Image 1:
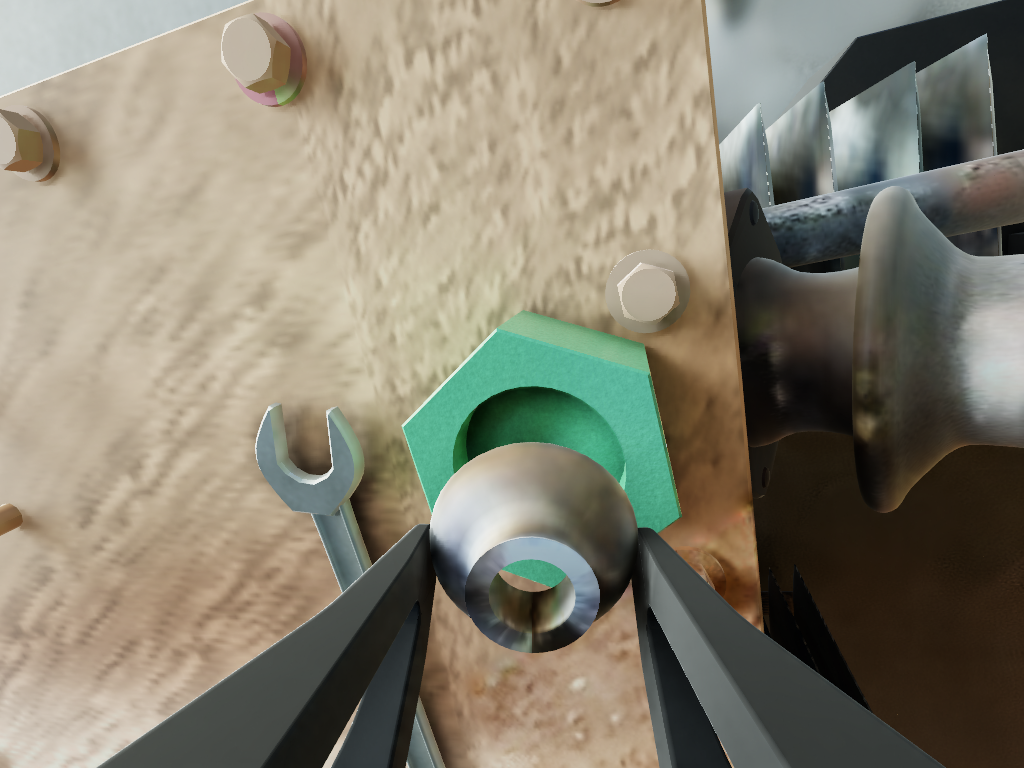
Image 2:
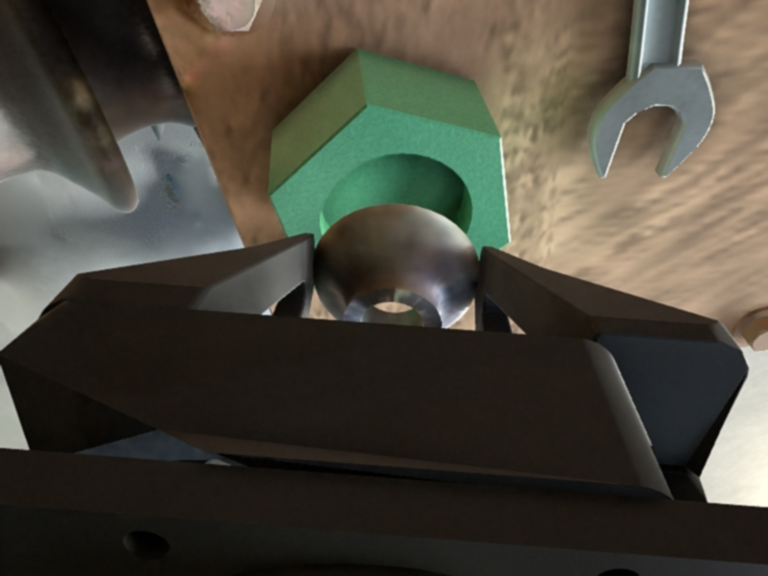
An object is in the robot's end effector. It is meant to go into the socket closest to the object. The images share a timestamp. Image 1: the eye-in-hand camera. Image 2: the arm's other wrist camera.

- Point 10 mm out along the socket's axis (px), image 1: (529, 488)
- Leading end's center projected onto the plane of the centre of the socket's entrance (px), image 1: (548, 482)
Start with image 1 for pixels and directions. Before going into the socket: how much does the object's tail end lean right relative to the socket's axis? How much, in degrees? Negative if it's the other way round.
8.6
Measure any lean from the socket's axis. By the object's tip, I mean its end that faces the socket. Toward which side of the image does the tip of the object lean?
Left
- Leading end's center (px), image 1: (532, 532)
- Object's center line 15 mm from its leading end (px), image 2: (393, 308)
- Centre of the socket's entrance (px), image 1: (536, 470)
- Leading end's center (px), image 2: (395, 267)
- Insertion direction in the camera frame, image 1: [0.21, -0.27, 0.94]
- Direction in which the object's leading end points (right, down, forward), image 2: [0.06, -0.69, 0.72]
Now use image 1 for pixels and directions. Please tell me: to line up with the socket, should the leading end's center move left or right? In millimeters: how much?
Left, 4 mm
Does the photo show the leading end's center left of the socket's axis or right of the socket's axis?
Right
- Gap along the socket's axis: 24 mm
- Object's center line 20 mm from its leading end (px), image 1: (531, 595)
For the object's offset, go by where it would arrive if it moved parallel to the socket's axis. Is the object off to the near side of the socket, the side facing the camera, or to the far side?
far
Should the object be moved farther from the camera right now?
No
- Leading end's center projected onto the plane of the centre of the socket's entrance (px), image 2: (386, 212)
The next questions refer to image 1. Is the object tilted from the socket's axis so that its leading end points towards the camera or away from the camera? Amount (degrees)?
Away, 3.1 degrees
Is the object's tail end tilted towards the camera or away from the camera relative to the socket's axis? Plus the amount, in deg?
Towards, 3.1 degrees
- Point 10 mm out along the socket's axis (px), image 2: (400, 242)
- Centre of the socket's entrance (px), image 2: (396, 220)
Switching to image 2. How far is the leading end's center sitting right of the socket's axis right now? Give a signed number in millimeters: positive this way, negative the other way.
-3
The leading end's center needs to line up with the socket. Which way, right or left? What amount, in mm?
Right, 3 mm
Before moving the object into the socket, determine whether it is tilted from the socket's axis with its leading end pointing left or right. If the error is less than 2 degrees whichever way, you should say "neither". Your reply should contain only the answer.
Right
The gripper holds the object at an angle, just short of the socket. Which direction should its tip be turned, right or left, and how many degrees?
Left, 9.0 degrees
